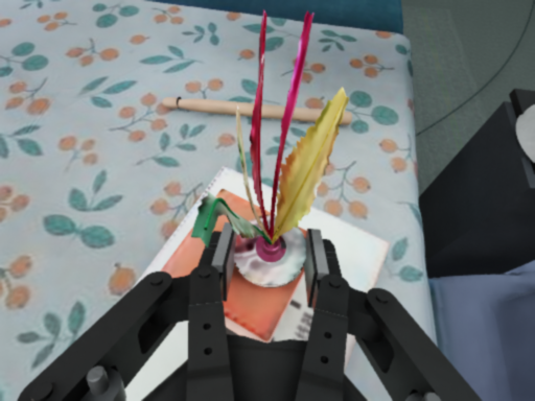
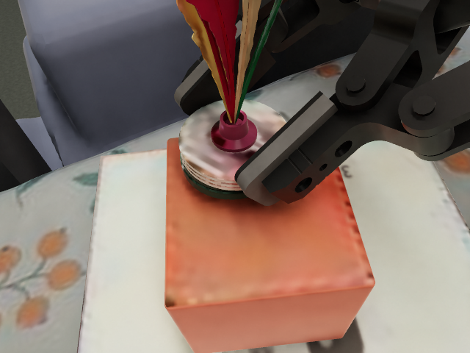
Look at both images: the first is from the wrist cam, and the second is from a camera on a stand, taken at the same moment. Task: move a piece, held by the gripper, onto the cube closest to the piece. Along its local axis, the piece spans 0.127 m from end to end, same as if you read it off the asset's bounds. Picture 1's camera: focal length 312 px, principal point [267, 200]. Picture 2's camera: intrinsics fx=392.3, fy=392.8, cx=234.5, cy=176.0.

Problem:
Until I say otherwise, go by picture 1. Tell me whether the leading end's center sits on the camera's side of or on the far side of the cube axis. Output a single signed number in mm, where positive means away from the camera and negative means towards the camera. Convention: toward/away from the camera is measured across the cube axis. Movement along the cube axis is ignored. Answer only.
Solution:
-2.1
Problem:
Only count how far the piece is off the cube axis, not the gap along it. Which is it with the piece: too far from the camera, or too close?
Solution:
Too close to the camera, 2.1 mm.
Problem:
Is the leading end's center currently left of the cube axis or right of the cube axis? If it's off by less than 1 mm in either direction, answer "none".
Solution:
right
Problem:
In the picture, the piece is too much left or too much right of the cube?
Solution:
Too much right
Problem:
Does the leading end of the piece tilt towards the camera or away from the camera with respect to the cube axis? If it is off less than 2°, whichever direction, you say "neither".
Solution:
away
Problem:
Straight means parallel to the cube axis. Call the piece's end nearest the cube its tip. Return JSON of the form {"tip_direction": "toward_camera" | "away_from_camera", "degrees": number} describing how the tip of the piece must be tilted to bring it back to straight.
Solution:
{"tip_direction": "toward_camera", "degrees": 2}
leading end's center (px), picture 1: [271, 253]
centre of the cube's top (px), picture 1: [241, 254]
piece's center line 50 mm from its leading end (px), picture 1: [275, 218]
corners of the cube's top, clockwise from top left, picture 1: [221, 186], [321, 236], [267, 342], [156, 274]
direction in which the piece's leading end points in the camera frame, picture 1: [-0.02, 0.46, 0.89]
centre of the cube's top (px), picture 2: [256, 199]
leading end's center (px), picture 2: [232, 158]
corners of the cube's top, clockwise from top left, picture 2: [166, 136], [325, 119], [378, 284], [163, 308]
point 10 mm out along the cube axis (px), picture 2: [256, 184]
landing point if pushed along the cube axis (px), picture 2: [233, 168]
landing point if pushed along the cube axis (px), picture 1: [271, 257]
